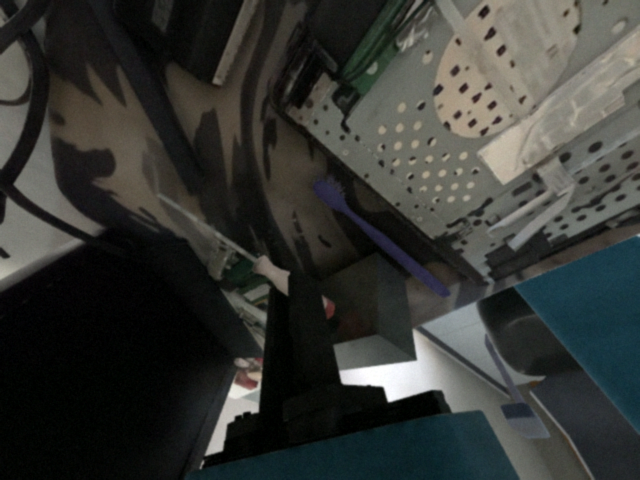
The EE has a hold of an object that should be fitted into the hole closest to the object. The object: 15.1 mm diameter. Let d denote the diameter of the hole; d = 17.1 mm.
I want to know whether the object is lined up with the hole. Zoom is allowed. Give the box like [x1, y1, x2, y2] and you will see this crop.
[270, 260, 390, 380]
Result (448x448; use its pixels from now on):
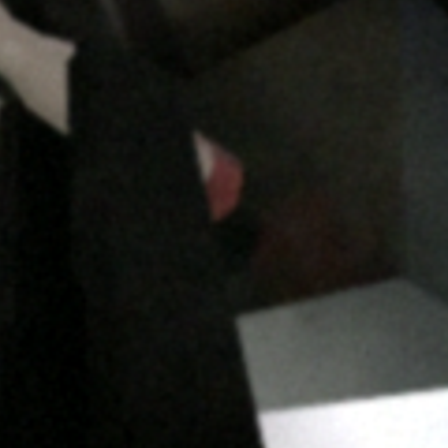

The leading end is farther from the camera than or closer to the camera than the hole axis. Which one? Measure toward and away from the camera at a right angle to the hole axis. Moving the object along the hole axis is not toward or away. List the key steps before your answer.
Leading end at (222, 193), hole at (230, 241)
Gap along the axis ≈ 11.6 mm
Pushed straight in, it lands at (261, 218)
Its miss has a component of 16.1 px closer to the camera
Scale that way ≈ 2.85 px/mm
Offset = 16.1 / 2.85 = 5.6 mm
So: closer

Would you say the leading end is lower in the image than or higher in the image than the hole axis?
higher

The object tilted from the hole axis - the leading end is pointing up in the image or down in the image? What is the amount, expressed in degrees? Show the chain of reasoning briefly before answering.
Leading end at (222, 193)
50 mm back along its center line: (31, 61)
If it were straight, that would be at (29, 67)
The difference has a component of 6.5 px up in the image
At about 5.57 px/mm, that's 6.5 / 5.57 = 1.2 mm
Its tail end leans asin(1.2 / 50) = 1° that way, so its leading end points down in the image
So: down, 1°
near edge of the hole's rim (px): (251, 255)
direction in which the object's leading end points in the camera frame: [0.73, 0.61, 0.33]
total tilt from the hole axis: 2°
